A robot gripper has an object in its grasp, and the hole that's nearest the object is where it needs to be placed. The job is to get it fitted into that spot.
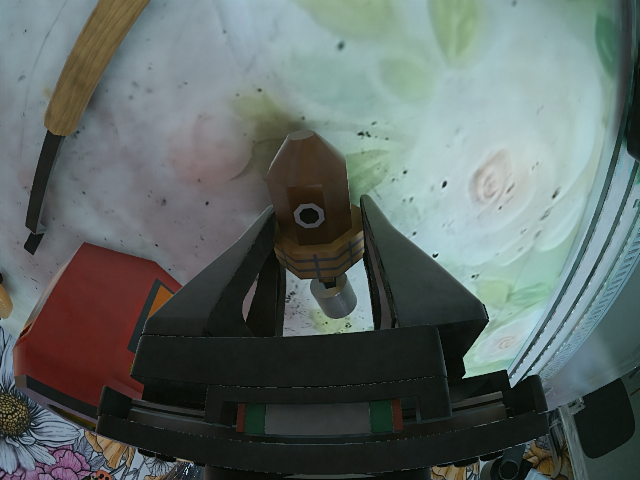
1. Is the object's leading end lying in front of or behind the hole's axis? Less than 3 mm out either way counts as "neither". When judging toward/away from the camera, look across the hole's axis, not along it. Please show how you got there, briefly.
Leading end at (326,277), hole at (328,282)
Gap along the axis ≈ 1.5 mm
Pushed straight in, it lands at (327,279)
Its miss has a component of 2.9 px away from the viewer
Scale that way ≈ 1.51 px/mm
Offset = 2.9 / 1.51 = 1.9 mm
=> neither

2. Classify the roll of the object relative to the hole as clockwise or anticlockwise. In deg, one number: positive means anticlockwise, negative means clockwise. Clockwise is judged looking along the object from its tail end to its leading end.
-2

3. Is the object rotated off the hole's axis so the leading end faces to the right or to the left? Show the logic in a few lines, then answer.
Leading end at (326,277)
50 mm back along its center line: (310,185)
If it were straight, that would be at (282,192)
The difference has a component of 27.8 px to the right
At about 2.7 px/mm, that's 27.8 / 2.7 = 10.3 mm
Its tail end leans asin(10.3 / 50) = 12° that way, so its leading end points to the left
=> Left

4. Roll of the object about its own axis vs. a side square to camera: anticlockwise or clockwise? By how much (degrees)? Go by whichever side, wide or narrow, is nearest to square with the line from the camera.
Clockwise, 9 deg
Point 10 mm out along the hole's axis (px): (320,268)
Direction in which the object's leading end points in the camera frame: [0.14, 0.75, 0.64]
